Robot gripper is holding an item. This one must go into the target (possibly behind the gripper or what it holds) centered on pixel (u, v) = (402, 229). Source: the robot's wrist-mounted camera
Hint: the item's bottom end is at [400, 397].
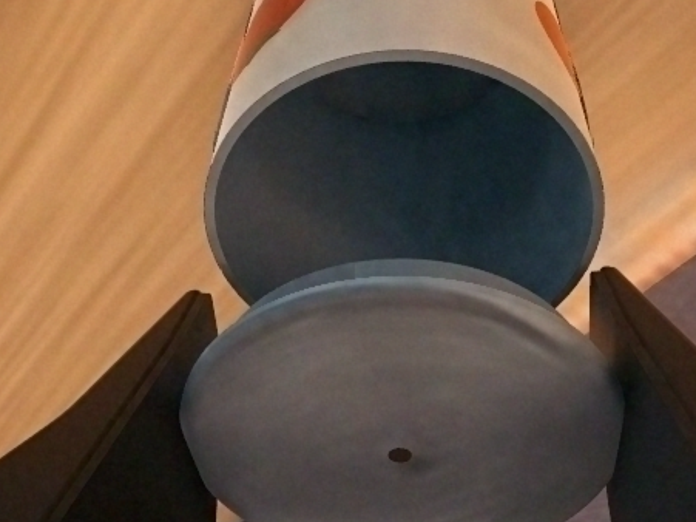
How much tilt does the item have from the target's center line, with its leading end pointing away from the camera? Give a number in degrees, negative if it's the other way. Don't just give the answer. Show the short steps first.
Leading end at [400, 397]
10 mm back along its center line: [400, 474]
If it were straight, that would be at [400, 473]
The difference has a component of 0.3 px further from the camera
At about 5.8 px/mm, that's 0.3 / 5.8 = 0.1 mm
Its rear end leans asin(0.1 / 10) = 1° that way, so its leading end points nearer to the camera
=> -1
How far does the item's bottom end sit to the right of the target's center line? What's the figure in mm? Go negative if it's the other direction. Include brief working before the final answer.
Leading end at [400, 397], target at [402, 229]
Gap along the axis ≈ 13.8 mm
Pushed straight in, it lands at [401, 308]
Its miss has a component of 1.0 px to the left
Scale that way ≈ 8.6 px/mm
Offset = 1.0 / 8.6 = 0.1 mm
=> -0.1
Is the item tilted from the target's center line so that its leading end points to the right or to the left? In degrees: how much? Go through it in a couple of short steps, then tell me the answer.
Leading end at [400, 397]
10 mm back along its center line: [400, 474]
If it were straight, that would be at [400, 473]
The difference has a component of 0.1 px to the left
At about 9.88 px/mm, that's 0.1 / 9.88 = 0.0 mm
Its rear end leans asin(0.0 / 10) = 0° that way
=> 0°
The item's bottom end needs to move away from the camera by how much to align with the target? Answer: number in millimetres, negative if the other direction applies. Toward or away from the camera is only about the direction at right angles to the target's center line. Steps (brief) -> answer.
Leading end at [400, 397], target at [402, 229]
Gap along the axis ≈ 13.8 mm
Pushed straight in, it lands at [401, 308]
Its miss has a component of 78.9 px further from the camera
Scale that way ≈ 6.37 px/mm
Offset = 78.9 / 6.37 = 12.4 mm
=> -12.4
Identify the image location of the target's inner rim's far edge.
[402, 357]
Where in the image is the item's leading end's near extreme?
[400, 256]
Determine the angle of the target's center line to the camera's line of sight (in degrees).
40
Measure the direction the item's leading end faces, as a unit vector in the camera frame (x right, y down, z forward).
[0.04, -0.68, 0.73]
